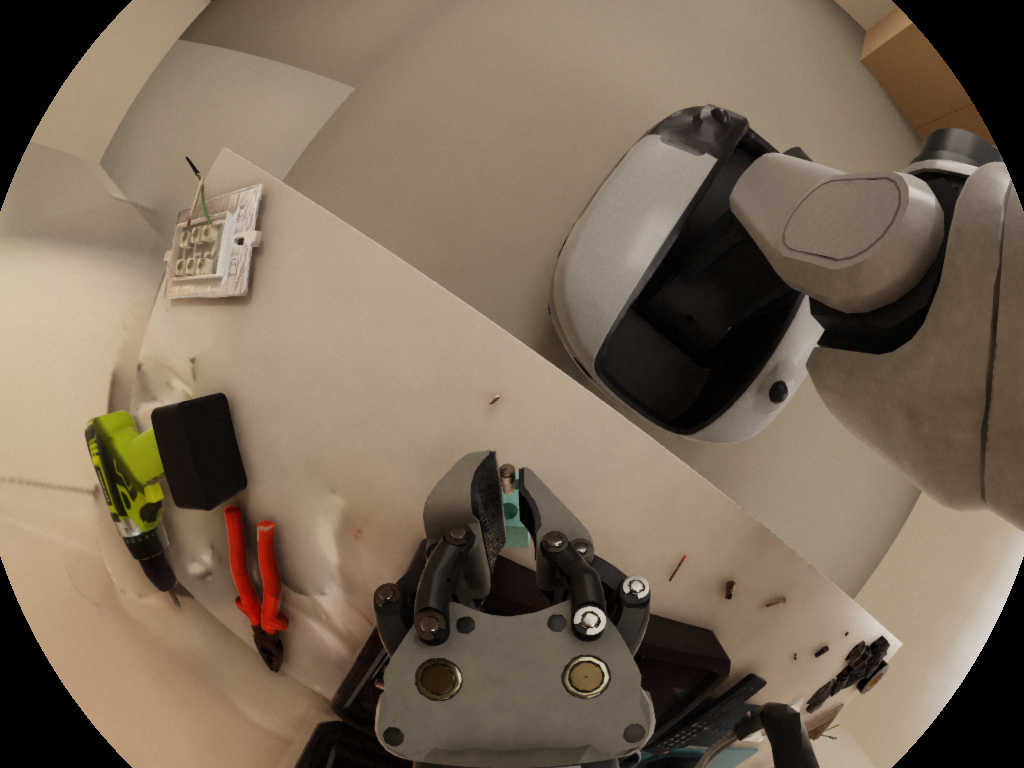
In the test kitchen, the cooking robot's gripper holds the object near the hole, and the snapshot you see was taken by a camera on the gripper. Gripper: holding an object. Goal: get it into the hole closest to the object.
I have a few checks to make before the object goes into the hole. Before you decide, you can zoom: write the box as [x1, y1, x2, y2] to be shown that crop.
[470, 450, 570, 550]
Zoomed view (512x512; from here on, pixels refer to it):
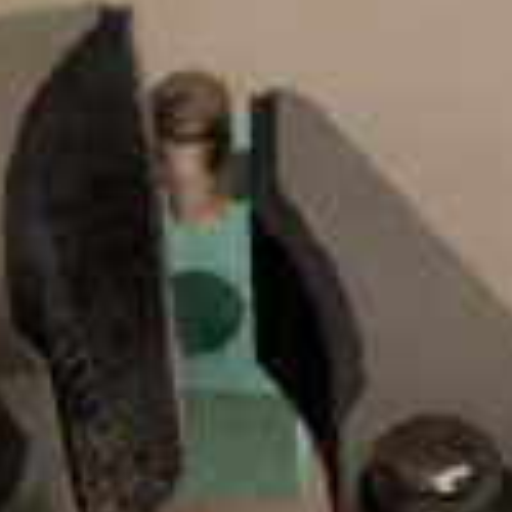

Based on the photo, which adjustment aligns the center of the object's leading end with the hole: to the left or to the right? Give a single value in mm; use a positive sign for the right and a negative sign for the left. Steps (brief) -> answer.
Leading end at (199, 209), hole at (192, 312)
Gap along the axis ≈ 21.3 mm
Pushed straight in, it lands at (213, 333)
Its miss has a component of 19.1 px to the right
Scale that way ≈ 9.85 px/mm
Offset = 19.1 / 9.85 = 1.9 mm
Final answer: -1.9

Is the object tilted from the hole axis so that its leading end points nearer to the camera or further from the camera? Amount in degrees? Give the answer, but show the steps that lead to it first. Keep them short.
If it were straight, the object would be seen about 37° from end-on
It's seen about 39° from end-on
Its back end leans 39 - 37 = 2° further from the camera, so its leading end points nearer to the camera
Final answer: nearer, 2°

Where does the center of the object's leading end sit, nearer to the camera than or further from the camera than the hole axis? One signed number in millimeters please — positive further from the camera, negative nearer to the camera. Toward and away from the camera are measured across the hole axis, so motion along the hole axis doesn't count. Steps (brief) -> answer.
Leading end at (199, 209), hole at (192, 312)
Gap along the axis ≈ 21.3 mm
Pushed straight in, it lands at (213, 333)
Its miss has a component of 23.1 px nearer to the camera
Scale that way ≈ 8.02 px/mm
Offset = 23.1 / 8.02 = 2.9 mm
Final answer: -2.9

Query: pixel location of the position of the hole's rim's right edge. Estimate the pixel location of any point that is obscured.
(245, 306)

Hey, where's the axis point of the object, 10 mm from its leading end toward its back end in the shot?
(193, 139)

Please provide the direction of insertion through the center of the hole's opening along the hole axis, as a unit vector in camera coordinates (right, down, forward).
[0.06, 0.80, 0.59]

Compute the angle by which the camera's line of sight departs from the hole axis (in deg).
34°
